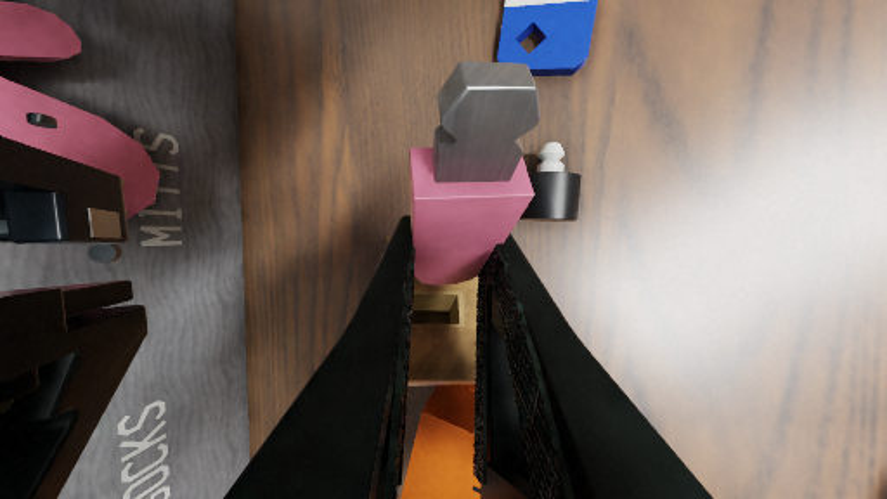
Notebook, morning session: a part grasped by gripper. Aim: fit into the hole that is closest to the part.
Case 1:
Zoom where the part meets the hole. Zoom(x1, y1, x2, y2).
zoom(200, 10, 630, 440)
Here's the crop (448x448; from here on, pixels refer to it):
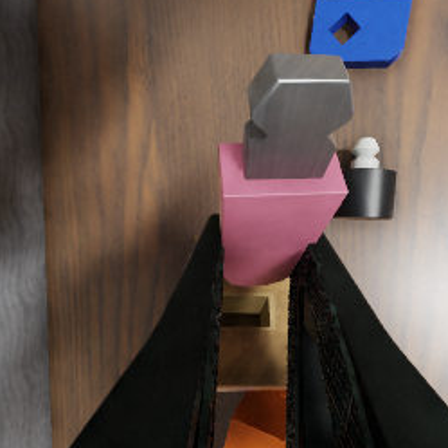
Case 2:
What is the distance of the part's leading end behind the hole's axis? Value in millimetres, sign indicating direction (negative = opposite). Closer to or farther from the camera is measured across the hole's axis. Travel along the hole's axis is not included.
4
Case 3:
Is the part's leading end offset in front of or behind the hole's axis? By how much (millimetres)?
4 mm behind
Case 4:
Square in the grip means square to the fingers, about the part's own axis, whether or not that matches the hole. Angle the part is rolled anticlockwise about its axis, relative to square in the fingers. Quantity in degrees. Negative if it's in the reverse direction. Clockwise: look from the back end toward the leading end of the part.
8
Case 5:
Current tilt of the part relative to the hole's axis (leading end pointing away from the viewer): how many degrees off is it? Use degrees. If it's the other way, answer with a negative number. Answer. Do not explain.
3
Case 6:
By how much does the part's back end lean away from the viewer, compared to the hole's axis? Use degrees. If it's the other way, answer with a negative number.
-3
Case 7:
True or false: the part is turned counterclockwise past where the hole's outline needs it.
True
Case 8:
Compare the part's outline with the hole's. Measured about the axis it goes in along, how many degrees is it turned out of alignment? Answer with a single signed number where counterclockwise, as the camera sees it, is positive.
+5 degrees
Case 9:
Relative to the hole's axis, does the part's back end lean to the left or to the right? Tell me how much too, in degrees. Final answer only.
0°
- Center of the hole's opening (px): [242, 311]
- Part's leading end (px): [254, 268]
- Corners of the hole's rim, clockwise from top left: [215, 295], [268, 296], [270, 326], [214, 326]
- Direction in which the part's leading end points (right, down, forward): [-0.10, 0.44, 0.89]
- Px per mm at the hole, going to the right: 2.6
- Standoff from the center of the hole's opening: 31 mm
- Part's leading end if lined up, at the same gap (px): [252, 279]
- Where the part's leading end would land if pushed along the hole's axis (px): [244, 302]
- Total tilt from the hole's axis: 3°
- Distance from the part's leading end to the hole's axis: 4 mm
